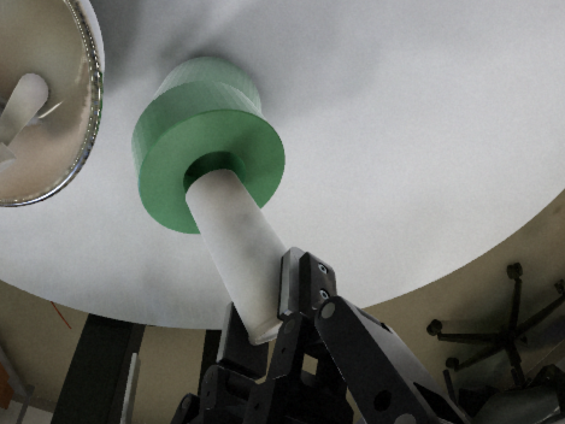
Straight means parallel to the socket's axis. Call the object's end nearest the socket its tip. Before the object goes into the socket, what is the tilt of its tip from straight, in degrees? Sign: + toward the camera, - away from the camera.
+17°
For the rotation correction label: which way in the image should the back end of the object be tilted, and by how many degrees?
Left, 5°
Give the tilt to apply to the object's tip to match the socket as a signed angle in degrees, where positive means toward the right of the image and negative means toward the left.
+5°
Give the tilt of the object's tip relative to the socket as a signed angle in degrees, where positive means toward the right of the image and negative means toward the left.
-5°
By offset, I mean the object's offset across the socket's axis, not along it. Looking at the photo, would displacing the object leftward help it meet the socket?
No
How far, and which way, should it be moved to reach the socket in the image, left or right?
3.8 mm right
